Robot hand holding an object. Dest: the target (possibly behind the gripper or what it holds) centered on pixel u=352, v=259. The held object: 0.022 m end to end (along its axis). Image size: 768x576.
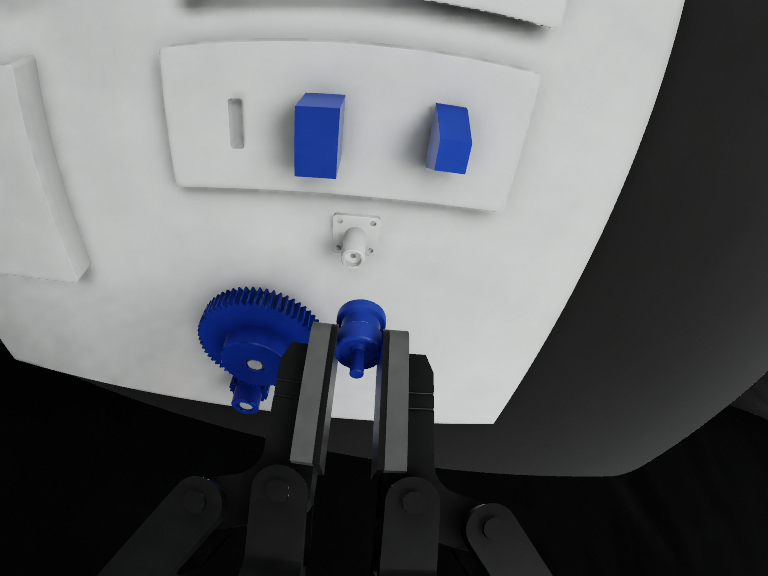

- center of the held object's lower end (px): (361, 317)
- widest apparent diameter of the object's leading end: 49 px
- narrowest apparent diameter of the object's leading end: 36 px
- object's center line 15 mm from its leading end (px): (358, 353)
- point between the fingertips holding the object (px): (357, 364)
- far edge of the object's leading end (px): (359, 334)
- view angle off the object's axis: 41°
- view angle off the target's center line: 38°
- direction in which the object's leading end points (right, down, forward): [0.02, -0.60, 0.80]
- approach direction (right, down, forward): [0.00, -0.67, 0.75]
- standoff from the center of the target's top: 26.9 mm
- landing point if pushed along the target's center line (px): (365, 261)
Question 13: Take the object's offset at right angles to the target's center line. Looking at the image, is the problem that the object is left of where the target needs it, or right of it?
It's right of it.
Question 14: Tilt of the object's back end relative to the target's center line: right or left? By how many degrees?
1° left
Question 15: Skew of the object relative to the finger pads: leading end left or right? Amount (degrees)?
0°
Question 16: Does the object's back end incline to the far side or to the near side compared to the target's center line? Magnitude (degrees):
5° to the near side
